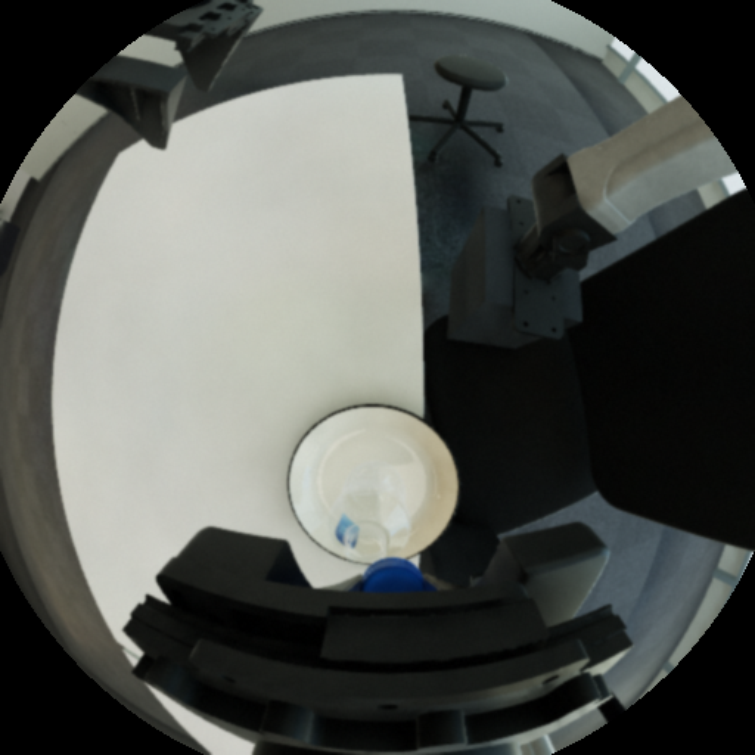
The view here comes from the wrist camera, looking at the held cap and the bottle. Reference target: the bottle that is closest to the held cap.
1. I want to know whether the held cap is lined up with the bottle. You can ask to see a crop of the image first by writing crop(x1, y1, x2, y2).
crop(300, 510, 470, 680)
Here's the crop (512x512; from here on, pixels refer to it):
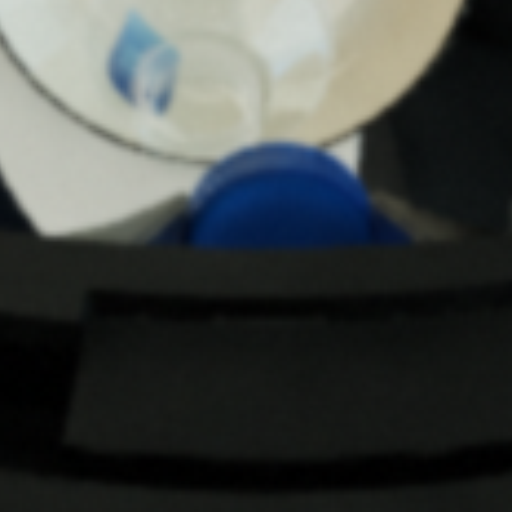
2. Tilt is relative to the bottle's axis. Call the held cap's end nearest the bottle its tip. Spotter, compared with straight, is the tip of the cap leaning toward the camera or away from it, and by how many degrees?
Away from the camera, 15°
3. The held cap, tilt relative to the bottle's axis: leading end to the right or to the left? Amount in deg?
1° right
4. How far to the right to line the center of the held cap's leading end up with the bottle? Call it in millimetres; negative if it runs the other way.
-16.9
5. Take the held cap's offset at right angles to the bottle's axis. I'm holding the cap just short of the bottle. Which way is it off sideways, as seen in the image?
Right.
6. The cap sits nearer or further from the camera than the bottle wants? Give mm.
Nearer, 2.3 mm.
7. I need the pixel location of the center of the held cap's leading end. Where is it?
(278, 222)
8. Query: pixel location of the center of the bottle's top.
(195, 129)
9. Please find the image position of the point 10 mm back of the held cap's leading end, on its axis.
(279, 244)
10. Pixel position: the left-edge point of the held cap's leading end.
(186, 216)
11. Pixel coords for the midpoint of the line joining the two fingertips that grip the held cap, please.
(273, 212)
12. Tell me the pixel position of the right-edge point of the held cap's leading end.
(370, 224)
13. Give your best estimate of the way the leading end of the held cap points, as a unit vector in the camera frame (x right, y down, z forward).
[0.04, 0.33, 0.94]
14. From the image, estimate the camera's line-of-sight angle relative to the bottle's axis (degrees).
32
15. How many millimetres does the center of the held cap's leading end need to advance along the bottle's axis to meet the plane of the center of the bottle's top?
35.2 mm
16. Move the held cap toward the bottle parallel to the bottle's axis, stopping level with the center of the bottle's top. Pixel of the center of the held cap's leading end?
(277, 124)
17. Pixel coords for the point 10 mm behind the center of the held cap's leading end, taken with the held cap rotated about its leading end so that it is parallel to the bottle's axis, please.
(279, 257)
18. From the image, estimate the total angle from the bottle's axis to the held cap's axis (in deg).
15
